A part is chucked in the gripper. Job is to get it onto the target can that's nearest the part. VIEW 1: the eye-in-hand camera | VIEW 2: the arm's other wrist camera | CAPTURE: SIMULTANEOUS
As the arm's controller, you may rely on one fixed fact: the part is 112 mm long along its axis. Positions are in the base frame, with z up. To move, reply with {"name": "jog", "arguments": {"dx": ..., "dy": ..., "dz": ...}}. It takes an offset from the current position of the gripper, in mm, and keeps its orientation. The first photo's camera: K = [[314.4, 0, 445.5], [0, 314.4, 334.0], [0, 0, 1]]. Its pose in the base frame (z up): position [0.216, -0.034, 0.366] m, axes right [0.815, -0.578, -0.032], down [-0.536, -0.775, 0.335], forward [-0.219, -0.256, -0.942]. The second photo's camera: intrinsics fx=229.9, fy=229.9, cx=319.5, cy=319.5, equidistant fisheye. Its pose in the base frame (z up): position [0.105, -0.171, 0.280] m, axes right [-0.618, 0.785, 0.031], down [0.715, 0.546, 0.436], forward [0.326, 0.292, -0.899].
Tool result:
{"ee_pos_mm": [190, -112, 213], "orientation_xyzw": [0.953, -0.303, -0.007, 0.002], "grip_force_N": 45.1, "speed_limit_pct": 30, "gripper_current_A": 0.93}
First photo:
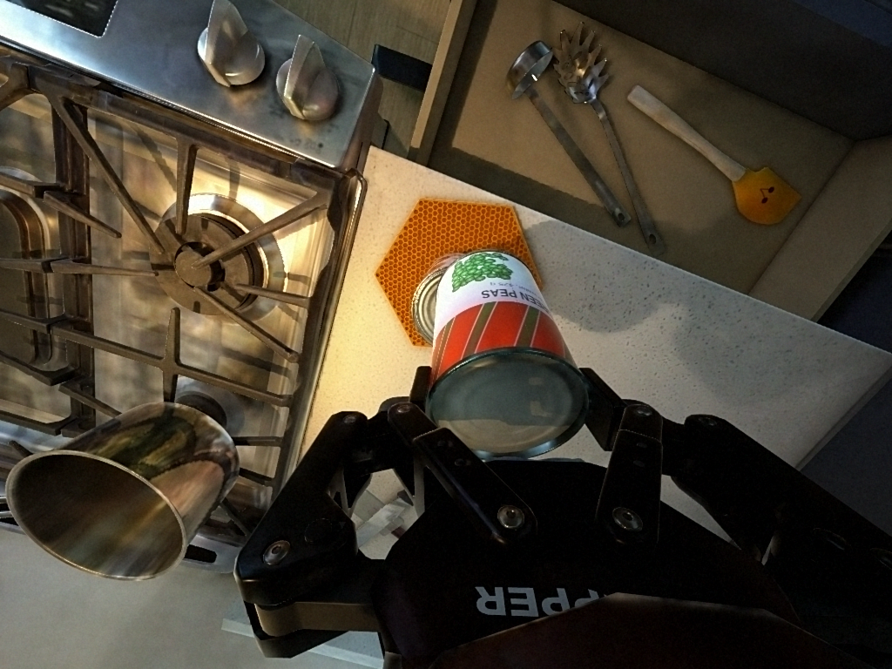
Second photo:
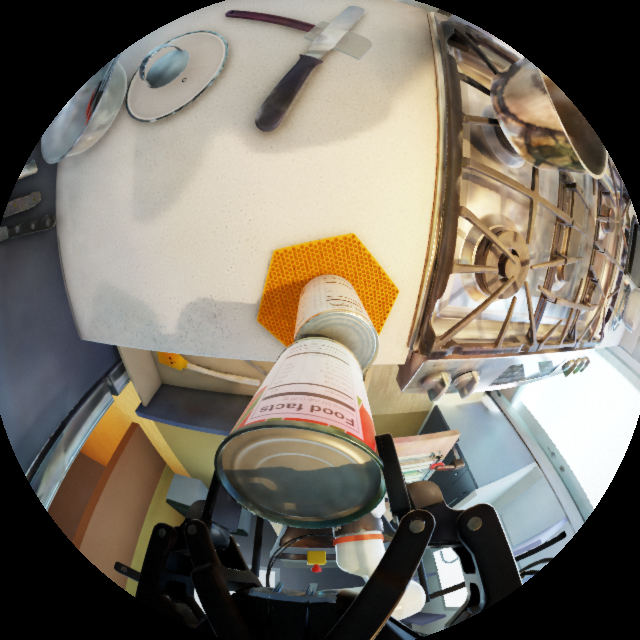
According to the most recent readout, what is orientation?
[0.953, -0.303, -0.007, 0.002]
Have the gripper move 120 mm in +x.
{"name": "jog", "arguments": {"dx": 120, "dy": 0, "dz": 0}}
